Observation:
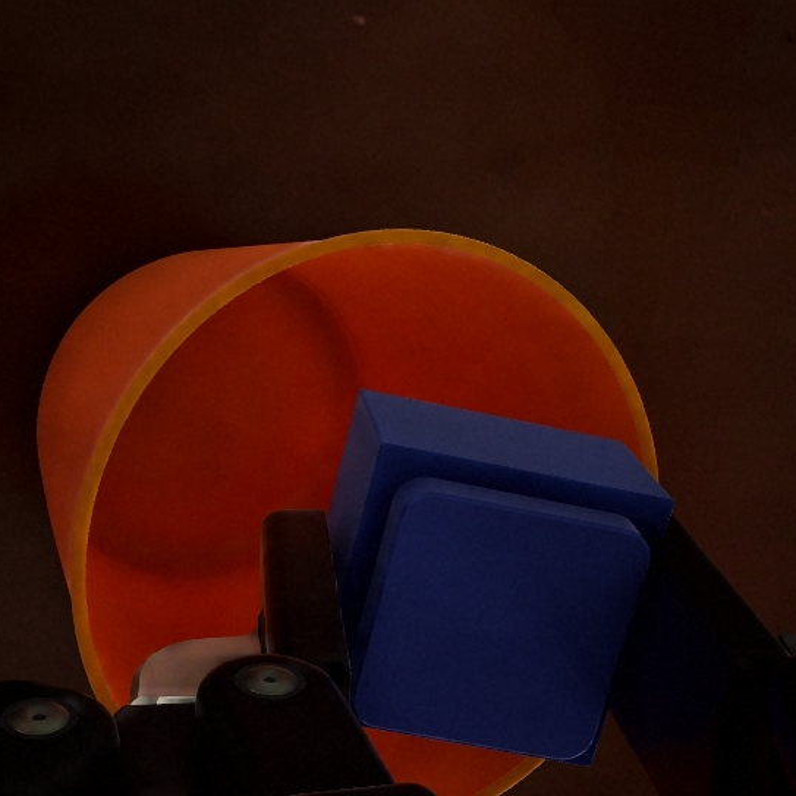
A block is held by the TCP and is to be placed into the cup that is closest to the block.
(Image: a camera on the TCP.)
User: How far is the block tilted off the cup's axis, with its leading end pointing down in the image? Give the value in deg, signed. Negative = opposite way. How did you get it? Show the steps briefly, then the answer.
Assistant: Leading end at (457, 540)
20 mm back along its center line: (492, 614)
If it were straight, that would be at (540, 594)
The difference has a component of 17.6 px down in the image
At about 9.17 px/mm, that's 17.6 / 9.17 = 1.9 mm
Its tail end leans asin(1.9 / 20) = 5° that way, so its leading end points up in the image
So: -5
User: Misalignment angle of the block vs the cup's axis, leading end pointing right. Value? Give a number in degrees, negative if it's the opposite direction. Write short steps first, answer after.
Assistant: Leading end at (457, 540)
20 mm back along its center line: (492, 614)
If it were straight, that would be at (540, 594)
The difference has a component of 44.0 px left
At about 8.69 px/mm, that's 44.0 / 8.69 = 5.1 mm
Its tail end leans asin(5.1 / 20) = 15° that way, so its leading end points right
So: +15
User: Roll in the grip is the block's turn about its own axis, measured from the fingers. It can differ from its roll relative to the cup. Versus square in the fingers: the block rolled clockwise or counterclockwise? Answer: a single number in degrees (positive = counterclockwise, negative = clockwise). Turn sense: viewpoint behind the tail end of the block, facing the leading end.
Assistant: -11
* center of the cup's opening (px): (382, 546)
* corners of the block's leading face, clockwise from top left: (358, 387), (623, 440), (548, 684), (295, 637)
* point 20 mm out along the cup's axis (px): (454, 599)
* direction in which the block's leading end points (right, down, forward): [-0.05, -0.28, 0.96]
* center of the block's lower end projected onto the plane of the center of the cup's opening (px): (428, 522)
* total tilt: 16 degrees
